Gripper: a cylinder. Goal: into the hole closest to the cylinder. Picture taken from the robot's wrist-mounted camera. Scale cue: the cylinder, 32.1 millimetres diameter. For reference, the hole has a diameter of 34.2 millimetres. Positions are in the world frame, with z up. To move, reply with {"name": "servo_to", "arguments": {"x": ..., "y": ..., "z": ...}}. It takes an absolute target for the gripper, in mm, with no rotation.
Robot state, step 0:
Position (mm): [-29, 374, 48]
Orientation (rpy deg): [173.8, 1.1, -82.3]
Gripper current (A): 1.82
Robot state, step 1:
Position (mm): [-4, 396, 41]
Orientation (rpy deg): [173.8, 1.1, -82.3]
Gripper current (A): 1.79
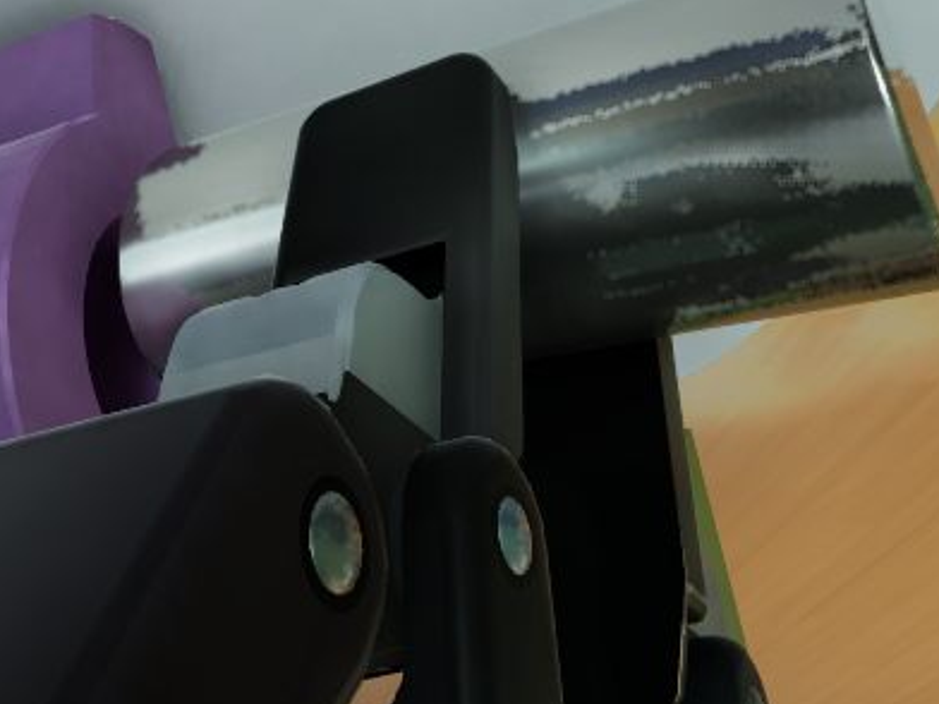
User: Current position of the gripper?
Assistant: [-4, 396, 41]
